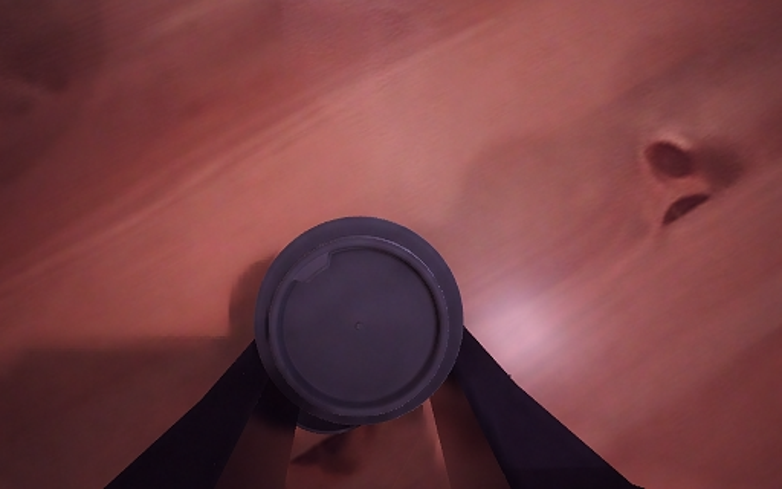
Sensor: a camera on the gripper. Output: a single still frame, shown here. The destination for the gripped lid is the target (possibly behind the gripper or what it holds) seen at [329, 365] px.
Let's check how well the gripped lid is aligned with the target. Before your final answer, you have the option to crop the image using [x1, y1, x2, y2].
[140, 109, 520, 489]
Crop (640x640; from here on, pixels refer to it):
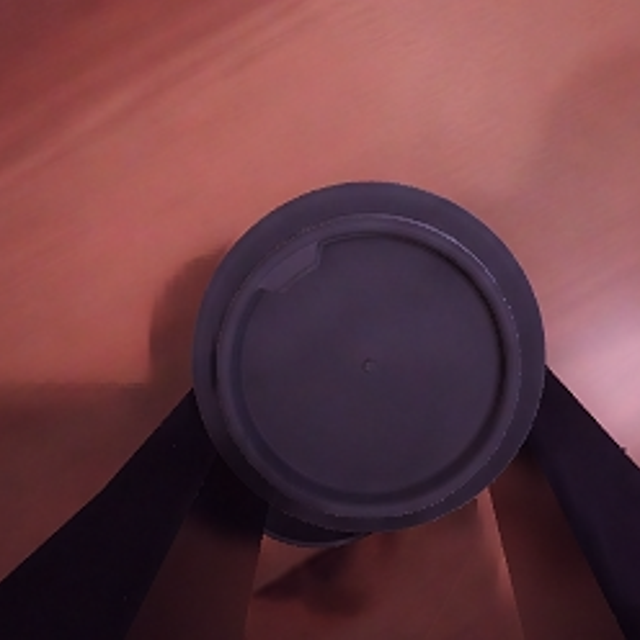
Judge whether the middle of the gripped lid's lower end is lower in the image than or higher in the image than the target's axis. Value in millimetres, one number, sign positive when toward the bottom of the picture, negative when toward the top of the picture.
-10.9
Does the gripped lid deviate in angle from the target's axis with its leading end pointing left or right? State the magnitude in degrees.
left, 0.2 degrees
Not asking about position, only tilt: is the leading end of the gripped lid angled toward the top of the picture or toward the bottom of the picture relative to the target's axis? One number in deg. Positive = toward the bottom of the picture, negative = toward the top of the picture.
-10.8
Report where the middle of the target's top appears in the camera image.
[320, 432]
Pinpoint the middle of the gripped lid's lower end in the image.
[371, 354]
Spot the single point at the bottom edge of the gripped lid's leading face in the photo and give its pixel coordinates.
[369, 524]
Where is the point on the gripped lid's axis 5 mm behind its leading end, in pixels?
[370, 363]
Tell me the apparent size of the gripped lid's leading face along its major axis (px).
347 px
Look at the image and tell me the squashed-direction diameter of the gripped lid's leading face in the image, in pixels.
340 px
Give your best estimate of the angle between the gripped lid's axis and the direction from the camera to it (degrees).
10.9 degrees
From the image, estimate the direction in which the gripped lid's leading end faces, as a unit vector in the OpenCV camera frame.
[-0.05, -0.04, 1.00]
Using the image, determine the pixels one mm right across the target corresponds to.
7.3
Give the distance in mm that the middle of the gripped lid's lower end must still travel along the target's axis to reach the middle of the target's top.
Can't tell exactly when looking along the axis: roughly 27 to 40 mm. A look from the side would settle it.
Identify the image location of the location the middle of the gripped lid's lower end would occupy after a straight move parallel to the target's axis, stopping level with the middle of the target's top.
[374, 353]
